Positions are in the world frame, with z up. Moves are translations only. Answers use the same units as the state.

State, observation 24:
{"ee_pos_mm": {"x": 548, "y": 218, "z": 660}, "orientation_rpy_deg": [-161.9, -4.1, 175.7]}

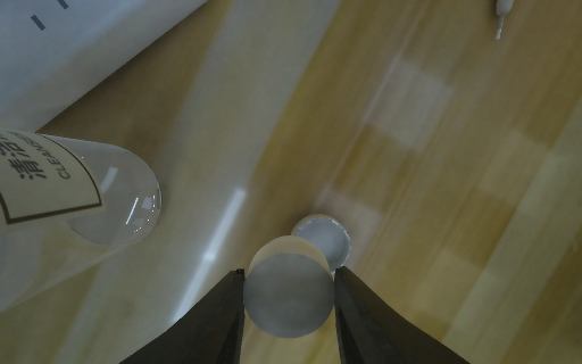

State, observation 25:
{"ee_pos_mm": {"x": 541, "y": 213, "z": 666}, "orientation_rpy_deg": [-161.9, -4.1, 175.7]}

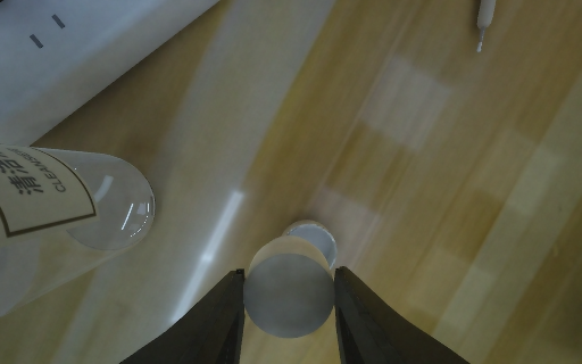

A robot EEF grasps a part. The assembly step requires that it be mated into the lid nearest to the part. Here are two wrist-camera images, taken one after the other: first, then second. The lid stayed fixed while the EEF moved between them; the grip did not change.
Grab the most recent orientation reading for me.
[-161.9, -4.1, 175.7]

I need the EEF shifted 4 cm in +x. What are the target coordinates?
{"x": 581, "y": 213, "z": 666}

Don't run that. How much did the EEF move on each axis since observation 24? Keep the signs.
{"x": -7, "y": -5, "z": 6}
